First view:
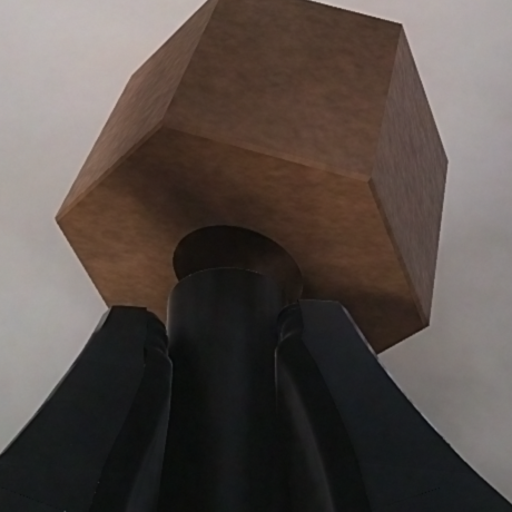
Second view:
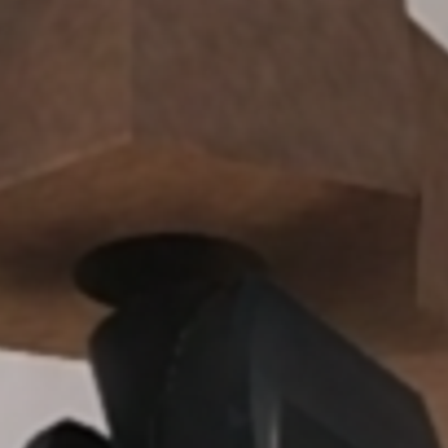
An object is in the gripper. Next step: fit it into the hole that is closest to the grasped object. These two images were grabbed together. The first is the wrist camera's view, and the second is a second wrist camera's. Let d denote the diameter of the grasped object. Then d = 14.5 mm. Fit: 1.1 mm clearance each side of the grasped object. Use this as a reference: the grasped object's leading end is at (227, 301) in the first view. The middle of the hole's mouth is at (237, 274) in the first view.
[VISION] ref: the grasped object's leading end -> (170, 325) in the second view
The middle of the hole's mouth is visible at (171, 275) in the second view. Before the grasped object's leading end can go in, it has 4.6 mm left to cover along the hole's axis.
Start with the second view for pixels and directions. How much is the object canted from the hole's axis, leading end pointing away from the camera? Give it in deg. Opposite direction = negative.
4

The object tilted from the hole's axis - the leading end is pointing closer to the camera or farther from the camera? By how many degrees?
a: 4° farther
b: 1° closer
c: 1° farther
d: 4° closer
a
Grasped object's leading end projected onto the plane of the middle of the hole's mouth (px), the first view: (236, 273)
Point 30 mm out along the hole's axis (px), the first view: (168, 488)

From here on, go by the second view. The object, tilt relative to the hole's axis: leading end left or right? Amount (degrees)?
15° left
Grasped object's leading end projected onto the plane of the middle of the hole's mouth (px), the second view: (170, 275)
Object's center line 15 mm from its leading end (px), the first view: (226, 416)

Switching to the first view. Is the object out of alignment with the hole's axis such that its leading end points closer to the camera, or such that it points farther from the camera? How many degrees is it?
5° closer

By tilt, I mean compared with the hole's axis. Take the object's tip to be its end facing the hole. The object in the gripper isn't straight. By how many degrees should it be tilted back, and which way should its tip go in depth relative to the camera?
5°, tip away from the camera
